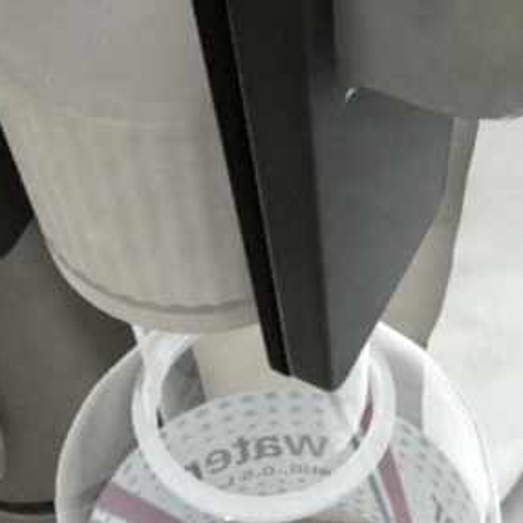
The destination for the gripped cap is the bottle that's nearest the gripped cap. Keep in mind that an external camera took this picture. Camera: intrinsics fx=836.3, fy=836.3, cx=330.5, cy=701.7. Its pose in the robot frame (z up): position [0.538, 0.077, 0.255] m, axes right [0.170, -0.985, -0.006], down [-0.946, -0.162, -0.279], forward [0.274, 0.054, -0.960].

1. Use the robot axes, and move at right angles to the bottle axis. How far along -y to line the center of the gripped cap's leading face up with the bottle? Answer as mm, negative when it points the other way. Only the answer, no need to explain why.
4.8
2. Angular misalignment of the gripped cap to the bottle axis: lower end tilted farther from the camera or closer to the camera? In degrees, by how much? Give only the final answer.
0°
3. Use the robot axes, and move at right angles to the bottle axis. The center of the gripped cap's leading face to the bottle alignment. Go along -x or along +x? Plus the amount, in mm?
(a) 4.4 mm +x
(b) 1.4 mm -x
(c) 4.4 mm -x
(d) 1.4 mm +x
c
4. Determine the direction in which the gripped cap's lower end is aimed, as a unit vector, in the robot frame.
[-0.01, 0.00, -1.00]
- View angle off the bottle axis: 43°
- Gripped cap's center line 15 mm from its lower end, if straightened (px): (168, 19)
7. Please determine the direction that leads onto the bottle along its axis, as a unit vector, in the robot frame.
[0.00, 0.00, -1.00]
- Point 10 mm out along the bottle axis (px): (236, 186)
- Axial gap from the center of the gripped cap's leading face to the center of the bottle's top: 3.7 mm
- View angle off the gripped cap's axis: 48°
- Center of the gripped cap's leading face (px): (201, 202)
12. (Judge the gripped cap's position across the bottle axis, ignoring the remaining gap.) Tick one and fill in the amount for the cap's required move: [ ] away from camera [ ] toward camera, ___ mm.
Toward camera, 5.7 mm
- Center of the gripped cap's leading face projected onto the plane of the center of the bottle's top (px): (208, 237)
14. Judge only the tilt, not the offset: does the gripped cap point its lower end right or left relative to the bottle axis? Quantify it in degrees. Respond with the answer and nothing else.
0°
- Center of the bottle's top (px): (249, 283)
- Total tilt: 0°
